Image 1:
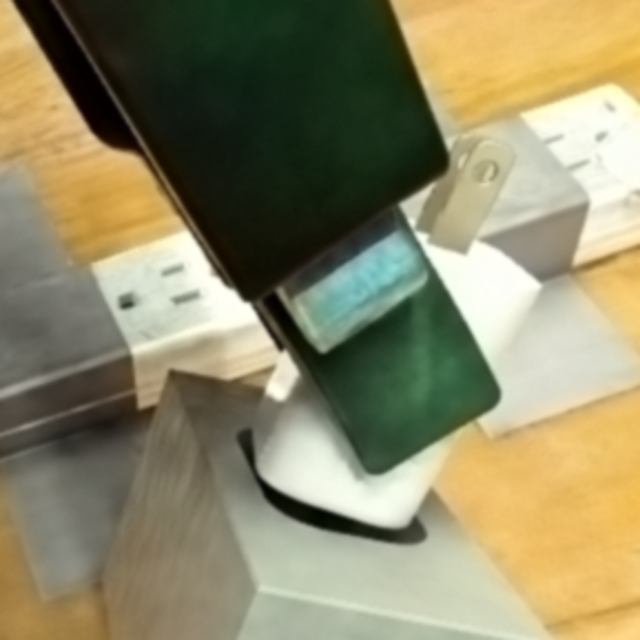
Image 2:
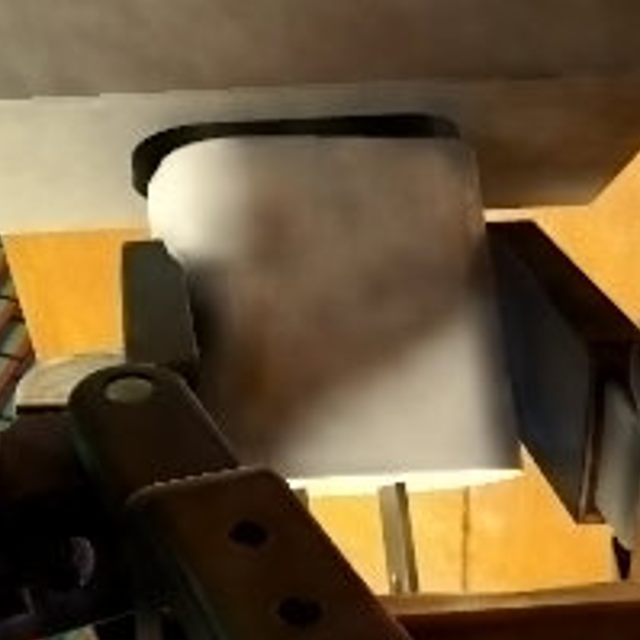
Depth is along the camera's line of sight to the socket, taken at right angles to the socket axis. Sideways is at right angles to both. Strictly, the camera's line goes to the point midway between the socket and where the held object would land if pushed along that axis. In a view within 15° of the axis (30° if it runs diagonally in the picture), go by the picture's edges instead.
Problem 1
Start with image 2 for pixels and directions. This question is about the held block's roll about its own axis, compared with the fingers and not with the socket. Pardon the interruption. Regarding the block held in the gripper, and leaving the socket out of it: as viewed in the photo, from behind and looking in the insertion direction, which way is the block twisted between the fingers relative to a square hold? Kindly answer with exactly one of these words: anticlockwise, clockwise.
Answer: clockwise
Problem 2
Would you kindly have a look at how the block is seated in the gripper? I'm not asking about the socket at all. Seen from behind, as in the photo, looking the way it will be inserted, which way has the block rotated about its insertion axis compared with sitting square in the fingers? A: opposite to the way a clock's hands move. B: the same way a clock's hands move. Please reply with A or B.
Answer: B
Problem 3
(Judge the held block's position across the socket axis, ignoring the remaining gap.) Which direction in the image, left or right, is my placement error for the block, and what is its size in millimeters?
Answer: Right, 2.1 mm
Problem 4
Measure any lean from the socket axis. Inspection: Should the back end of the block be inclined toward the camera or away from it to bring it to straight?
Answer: The back end should be inclined 4° toward the camera.
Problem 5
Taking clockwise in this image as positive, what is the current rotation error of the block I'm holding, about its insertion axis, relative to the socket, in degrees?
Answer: +10°
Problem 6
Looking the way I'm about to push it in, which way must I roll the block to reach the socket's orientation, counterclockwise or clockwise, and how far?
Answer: Counterclockwise, 10°.
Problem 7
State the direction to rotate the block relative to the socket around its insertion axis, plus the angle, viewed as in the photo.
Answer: counterclockwise, 10°
